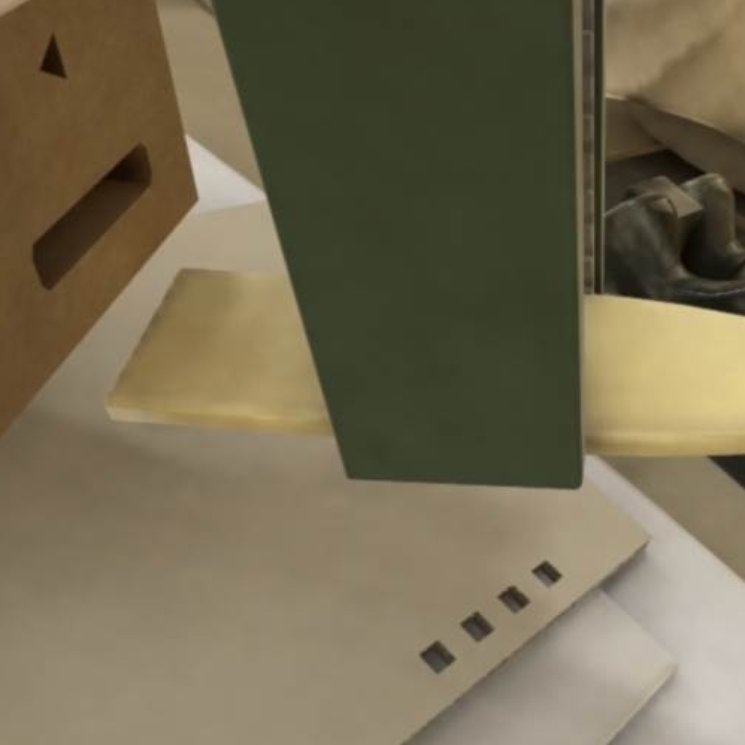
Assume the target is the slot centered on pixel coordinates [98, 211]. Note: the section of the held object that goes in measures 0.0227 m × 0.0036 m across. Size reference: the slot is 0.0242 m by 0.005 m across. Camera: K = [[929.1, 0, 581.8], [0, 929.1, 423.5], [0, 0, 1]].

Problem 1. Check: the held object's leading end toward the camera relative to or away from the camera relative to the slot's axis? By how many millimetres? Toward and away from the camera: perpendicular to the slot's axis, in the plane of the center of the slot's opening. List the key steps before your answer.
Leading end at (145, 339), slot at (98, 211)
Gap along the axis ≈ 0.5 mm
Pushed straight in, it lands at (140, 338)
Its miss has a component of 47.2 px away from the camera
Scale that way ≈ 4.81 px/mm
Offset = 47.2 / 4.81 = 9.8 mm
Answer: away, 9.8 mm
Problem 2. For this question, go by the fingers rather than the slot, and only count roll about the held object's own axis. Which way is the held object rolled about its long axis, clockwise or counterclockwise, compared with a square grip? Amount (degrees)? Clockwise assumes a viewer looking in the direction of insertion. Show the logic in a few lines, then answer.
Across its leading end, its midline runs from (104, 413) to (180, 274)
Square in the fingers, that would run from (99, 401) to (184, 285)
So it's rolled about 9° counterclockwise
Answer: counterclockwise, 9 degrees
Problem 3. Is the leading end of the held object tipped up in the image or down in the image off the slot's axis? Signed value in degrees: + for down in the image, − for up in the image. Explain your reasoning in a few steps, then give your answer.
Leading end at (145, 339)
50 mm back along its center line: (584, 370)
If it were straight, that would be at (583, 380)
The difference has a component of 10.4 px up in the image
At about 8.89 px/mm, that's 10.4 / 8.89 = 1.2 mm
Its rear end leans asin(1.2 / 50) = 1° that way, so its leading end points down in the image
Answer: 1
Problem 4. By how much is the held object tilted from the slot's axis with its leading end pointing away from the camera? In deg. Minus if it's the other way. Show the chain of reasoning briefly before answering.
If it were straight, the held object would be seen about 64° from end-on
It's seen about 63° from end-on
Its rear end leans 64 - 63 = 1° toward the camera, so its leading end points away from the camera
Answer: 1
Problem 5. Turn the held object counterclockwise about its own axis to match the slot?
no
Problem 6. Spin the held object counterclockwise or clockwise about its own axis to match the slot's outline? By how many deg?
clockwise, 9 degrees
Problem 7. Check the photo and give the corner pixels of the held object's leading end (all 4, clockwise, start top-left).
(175, 262), (184, 285), (110, 424), (98, 401)
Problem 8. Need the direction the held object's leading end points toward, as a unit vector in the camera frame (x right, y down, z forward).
[-1.00, -0.07, 0.03]
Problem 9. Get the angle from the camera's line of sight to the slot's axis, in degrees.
61 degrees
